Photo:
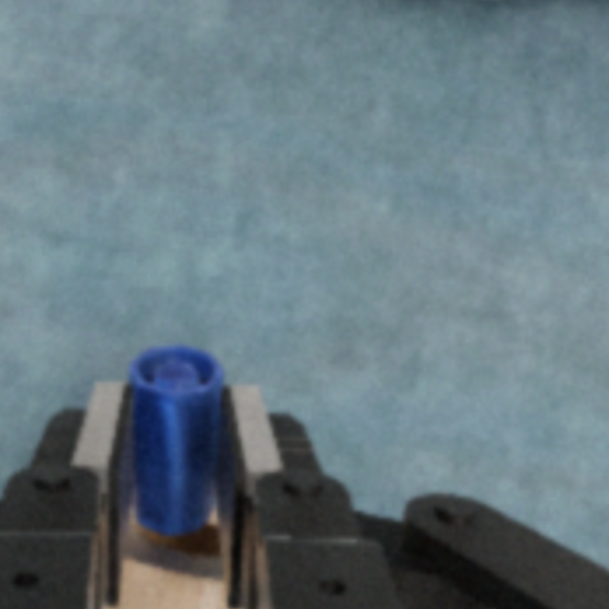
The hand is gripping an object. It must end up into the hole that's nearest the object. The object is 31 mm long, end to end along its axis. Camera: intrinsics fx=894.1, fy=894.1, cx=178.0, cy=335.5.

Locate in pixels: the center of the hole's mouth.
(196, 536)

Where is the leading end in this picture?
(172, 508)

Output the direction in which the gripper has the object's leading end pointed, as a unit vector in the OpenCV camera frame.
[-0.02, 0.87, 0.50]

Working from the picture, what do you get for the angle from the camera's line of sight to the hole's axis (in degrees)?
74

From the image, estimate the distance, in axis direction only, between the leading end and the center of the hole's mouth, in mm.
5

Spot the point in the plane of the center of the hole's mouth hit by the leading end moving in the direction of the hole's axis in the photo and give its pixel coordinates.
(168, 532)

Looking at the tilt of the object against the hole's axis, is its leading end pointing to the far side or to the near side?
Far side

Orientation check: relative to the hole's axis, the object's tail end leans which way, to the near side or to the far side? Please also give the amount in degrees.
26° to the near side

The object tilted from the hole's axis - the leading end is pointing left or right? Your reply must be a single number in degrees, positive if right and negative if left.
6

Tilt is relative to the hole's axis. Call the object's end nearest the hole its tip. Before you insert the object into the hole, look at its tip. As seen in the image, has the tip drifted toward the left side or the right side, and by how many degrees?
The right side, 6 degrees

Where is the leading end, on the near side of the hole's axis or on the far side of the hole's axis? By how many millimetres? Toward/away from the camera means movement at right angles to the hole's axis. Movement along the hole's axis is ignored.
Unclear from this view: somewhere between 7 mm to the near side and 3 mm to the far side. A closer look or another angle would help.

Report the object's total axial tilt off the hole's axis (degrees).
27
